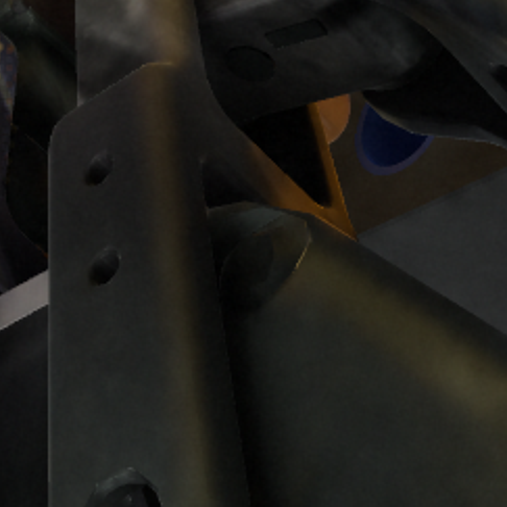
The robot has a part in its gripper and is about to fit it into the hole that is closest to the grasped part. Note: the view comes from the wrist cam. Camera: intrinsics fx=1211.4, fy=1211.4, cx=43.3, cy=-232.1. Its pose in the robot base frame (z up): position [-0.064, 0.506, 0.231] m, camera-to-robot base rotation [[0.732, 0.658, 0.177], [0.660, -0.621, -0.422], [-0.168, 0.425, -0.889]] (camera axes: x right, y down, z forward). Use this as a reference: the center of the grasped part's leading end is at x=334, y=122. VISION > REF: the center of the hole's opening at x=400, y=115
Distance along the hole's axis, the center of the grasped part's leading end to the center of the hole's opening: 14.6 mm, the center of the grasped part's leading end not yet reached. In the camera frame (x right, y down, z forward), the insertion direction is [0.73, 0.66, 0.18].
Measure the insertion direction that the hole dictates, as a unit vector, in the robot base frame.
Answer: [1.00, 0.00, 0.00]

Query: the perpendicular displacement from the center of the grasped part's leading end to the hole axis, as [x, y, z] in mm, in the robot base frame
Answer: [0.0, 1.4, -13.5]

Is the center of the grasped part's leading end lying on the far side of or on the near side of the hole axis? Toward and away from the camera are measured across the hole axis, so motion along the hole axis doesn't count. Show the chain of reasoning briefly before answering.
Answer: Leading end at x=334, y=122, hole at x=400, y=115
Gap along the axis ≈ 14.6 mm
Pushed straight in, it lands at x=401, y=181
Its miss has a component of 43.4 px to the near side
Scale that way ≈ 3.84 px/mm
Offset = 43.4 / 3.84 = 11.3 mm
=> Near side

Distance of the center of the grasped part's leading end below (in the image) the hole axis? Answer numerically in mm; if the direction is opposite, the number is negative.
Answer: 7.5

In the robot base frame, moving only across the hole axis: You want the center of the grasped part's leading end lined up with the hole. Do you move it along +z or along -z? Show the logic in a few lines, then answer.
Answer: Move toward the bottom of the picture ≈ -7.5 mm, along [0.00, -0.89, 0.46]
Move to the far side ≈ 11.3 mm, along [0.00, -0.46, -0.89]
z: -7.5 × 0.46 + 11.3 × -0.89 = -13.5 mm
=> -z

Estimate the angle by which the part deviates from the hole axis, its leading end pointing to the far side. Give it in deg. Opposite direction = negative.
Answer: 10

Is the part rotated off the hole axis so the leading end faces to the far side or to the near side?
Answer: Far side
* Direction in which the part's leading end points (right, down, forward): [0.65, 0.68, 0.34]
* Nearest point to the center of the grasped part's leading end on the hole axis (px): x=337, y=59
